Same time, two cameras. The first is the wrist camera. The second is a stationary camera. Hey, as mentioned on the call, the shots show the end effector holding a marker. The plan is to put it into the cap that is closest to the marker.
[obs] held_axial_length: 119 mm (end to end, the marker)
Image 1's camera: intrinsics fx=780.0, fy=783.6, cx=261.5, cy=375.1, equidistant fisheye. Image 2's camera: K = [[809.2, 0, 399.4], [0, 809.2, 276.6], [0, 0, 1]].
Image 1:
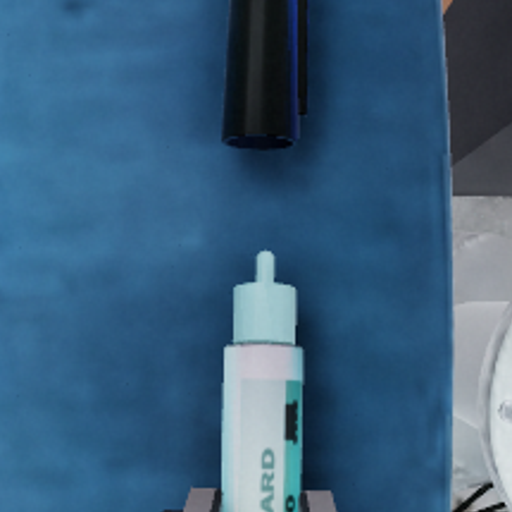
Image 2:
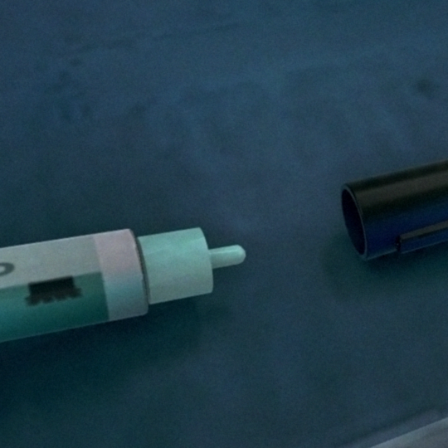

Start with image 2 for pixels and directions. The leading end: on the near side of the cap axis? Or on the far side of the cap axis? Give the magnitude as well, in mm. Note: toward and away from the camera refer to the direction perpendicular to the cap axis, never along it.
near side, 2.4 mm
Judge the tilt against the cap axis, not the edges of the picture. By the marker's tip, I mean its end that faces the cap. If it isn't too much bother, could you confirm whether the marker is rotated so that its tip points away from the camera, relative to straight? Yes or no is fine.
Yes
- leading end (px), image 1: (265, 250)
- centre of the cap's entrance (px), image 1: (259, 142)
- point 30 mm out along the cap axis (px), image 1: (256, 285)
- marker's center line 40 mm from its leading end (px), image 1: (262, 448)
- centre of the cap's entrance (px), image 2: (353, 222)
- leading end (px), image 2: (245, 253)
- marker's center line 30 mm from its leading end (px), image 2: (80, 281)
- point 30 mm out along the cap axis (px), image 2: (207, 262)
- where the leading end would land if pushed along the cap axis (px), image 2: (356, 222)
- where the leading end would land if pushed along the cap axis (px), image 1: (268, 141)
